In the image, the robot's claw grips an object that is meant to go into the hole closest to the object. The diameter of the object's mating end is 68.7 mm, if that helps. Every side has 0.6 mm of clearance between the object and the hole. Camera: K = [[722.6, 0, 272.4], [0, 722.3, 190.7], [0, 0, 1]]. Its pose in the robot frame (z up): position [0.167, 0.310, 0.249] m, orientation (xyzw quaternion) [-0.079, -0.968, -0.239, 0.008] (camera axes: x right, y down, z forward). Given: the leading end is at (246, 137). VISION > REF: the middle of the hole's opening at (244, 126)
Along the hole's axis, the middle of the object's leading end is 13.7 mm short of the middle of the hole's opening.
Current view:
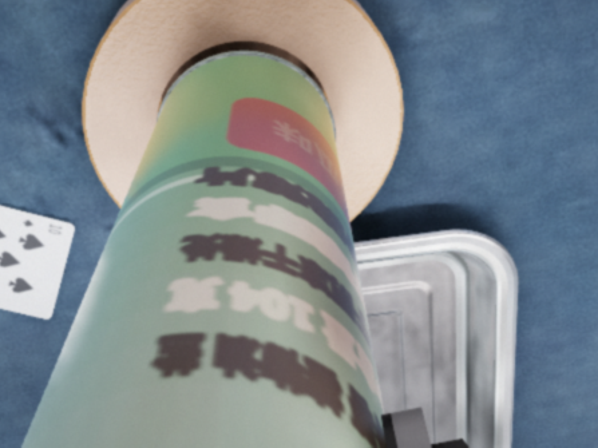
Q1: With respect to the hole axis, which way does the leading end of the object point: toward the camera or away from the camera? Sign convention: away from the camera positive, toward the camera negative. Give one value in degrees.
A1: 1
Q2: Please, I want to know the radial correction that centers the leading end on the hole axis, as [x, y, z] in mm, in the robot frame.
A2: [0.4, 0.9, 0.0]
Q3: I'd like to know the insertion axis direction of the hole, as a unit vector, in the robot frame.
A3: [0.00, 0.00, -1.00]
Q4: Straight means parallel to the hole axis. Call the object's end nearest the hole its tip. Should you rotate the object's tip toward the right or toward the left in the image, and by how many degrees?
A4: Toward the left, 3°
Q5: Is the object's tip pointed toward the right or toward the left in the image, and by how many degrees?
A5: Toward the right, 3°
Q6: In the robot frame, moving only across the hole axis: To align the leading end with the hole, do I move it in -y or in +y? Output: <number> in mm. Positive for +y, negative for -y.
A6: 0.9
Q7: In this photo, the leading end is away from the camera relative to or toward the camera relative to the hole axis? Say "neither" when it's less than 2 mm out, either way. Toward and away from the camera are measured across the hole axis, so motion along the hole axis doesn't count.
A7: neither
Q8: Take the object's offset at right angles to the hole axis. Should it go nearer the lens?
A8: No
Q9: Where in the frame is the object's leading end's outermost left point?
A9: (156, 140)
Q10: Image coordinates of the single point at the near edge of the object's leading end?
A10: (241, 50)
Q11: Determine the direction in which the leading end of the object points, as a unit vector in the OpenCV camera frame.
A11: [0.01, -0.45, 0.89]
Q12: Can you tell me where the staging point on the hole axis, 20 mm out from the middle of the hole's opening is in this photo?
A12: (245, 146)
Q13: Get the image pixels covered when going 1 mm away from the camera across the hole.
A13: 2.3
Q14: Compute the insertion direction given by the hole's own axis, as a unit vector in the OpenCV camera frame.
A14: [-0.05, -0.46, 0.89]
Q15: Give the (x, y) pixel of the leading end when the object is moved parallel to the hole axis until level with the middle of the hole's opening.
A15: (245, 124)
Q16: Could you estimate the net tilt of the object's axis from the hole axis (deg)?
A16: 4
